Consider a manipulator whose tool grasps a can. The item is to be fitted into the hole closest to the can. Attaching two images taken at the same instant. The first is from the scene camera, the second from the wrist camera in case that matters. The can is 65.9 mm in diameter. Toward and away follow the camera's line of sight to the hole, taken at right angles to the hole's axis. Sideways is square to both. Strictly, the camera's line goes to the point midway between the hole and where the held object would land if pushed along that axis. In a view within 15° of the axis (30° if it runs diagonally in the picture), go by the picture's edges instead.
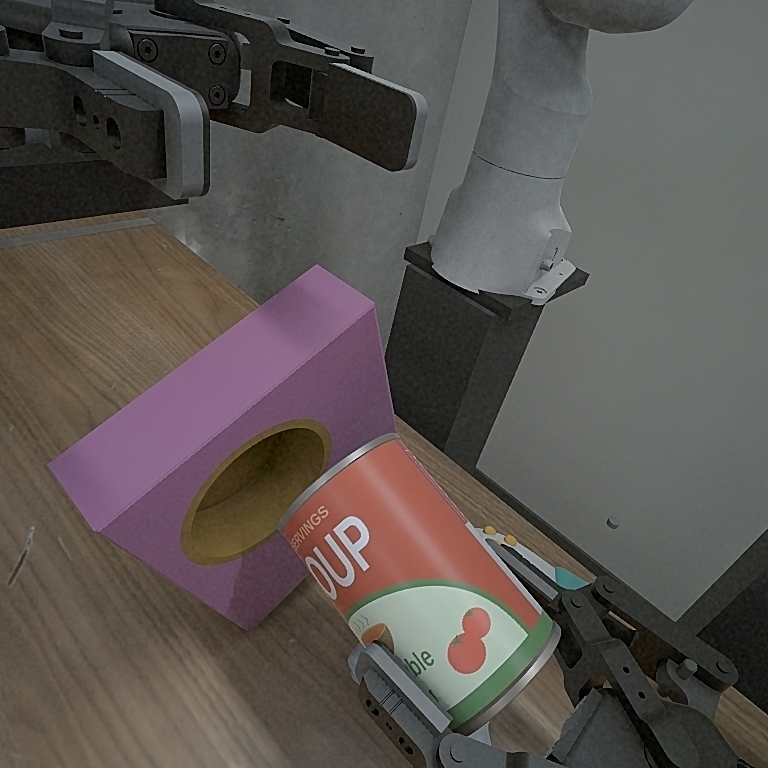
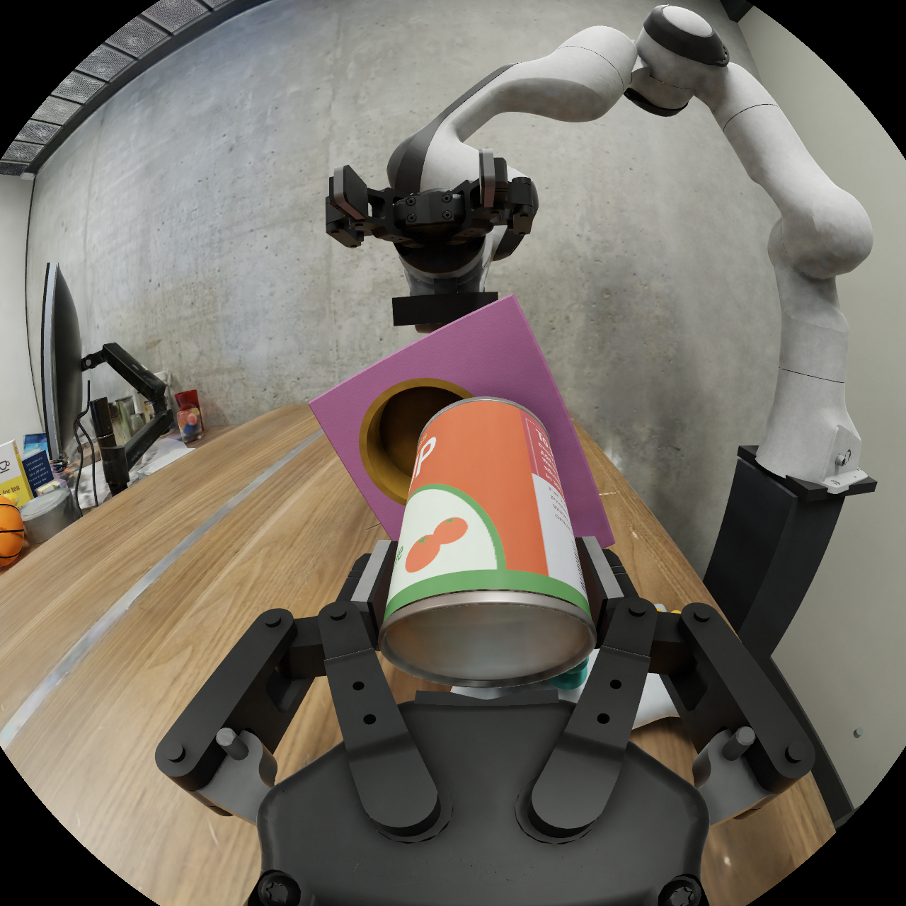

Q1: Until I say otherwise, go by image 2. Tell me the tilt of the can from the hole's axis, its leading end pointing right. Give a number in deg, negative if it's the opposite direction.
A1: -4

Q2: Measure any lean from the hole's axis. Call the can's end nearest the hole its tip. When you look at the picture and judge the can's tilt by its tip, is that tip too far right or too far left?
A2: The tip is too far left.

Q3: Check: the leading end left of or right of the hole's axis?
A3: right

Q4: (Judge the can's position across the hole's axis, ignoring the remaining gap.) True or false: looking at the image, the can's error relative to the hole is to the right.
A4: True

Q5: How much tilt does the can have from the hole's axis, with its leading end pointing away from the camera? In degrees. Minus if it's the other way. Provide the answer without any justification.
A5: -16

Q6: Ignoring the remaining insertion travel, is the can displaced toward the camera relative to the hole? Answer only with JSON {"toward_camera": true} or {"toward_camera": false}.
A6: {"toward_camera": true}
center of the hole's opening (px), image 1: (263, 493)
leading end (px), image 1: (339, 481)
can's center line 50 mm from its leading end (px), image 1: (412, 575)
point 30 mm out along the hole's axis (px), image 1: (309, 541)
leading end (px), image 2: (484, 456)
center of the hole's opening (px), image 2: (427, 448)
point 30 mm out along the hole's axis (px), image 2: (418, 470)
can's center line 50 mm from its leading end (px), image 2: (486, 532)
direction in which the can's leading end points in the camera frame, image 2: [0.05, -0.59, 0.81]
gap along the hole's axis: 14 mm
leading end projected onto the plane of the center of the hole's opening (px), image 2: (483, 446)
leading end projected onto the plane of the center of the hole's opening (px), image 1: (318, 462)

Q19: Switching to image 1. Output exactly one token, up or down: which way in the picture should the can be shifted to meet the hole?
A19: down

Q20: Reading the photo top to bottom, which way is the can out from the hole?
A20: Toward the top
